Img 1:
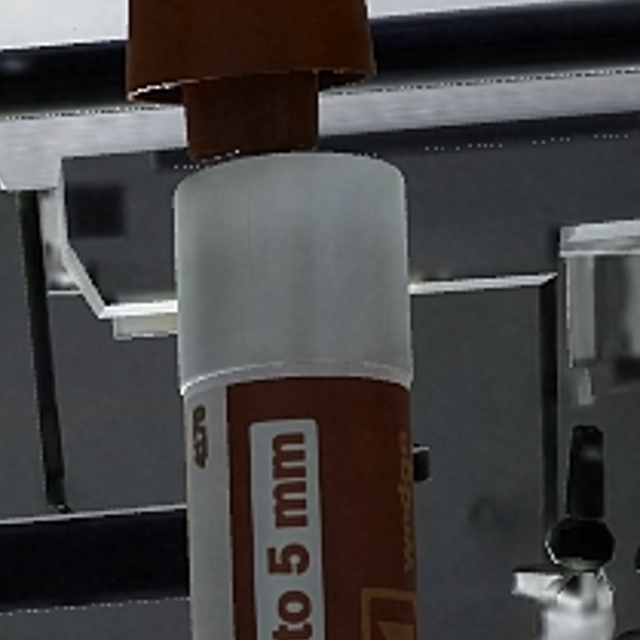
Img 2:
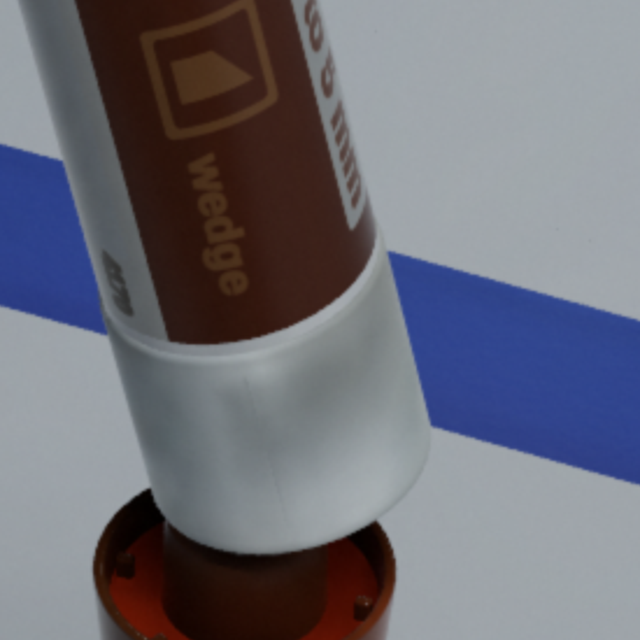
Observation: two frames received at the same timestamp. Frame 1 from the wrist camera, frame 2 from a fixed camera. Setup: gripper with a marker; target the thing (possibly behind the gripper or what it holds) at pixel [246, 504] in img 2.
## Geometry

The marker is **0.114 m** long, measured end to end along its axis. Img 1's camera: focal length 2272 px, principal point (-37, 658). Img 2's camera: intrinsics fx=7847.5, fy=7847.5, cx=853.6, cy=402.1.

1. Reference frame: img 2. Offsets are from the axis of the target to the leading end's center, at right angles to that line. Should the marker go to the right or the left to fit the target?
It should go to the left.
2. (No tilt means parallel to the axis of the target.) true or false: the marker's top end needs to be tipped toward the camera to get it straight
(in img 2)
true
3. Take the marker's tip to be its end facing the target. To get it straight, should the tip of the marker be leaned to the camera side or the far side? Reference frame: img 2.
Lean it 2.7° to the far side.
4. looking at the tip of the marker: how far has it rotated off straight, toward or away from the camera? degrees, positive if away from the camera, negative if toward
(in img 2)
-2.7°
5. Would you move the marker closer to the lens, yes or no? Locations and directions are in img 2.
Yes
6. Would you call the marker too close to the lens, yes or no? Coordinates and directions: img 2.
No
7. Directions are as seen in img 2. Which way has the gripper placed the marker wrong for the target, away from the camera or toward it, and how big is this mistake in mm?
Away from the camera, 1.7 mm.
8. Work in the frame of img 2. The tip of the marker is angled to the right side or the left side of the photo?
It is angled to the right side.
